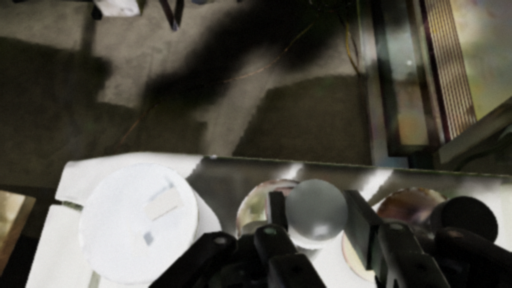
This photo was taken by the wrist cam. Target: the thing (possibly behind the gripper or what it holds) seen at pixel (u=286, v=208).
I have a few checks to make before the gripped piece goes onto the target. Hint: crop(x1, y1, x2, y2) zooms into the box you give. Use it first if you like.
crop(240, 148, 380, 288)
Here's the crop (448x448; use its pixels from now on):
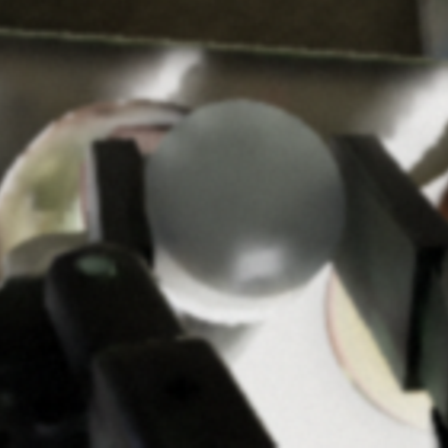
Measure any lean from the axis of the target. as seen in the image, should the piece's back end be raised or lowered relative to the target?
it should be lowered.
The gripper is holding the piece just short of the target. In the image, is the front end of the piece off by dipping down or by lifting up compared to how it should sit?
down
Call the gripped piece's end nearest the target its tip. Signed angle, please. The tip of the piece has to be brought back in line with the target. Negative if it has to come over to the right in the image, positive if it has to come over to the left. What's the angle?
-3°
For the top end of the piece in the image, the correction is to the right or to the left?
left
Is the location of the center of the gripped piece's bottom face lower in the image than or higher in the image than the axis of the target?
Lower
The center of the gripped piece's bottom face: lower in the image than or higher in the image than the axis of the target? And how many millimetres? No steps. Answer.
Lower, 7 mm
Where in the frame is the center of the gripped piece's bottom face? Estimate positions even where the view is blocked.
(226, 225)
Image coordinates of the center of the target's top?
(149, 192)
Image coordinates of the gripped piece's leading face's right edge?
(320, 226)
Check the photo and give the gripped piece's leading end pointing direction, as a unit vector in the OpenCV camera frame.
[-0.02, 0.43, 0.90]
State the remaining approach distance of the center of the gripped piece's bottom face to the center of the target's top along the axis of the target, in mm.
Unclear from nearly end-on: probably 0 to 12 mm. A look from the side would help.
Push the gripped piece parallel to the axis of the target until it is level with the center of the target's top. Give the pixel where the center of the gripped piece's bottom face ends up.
(221, 232)
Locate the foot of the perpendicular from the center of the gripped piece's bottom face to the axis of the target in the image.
(152, 184)
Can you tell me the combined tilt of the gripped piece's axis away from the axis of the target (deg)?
5°
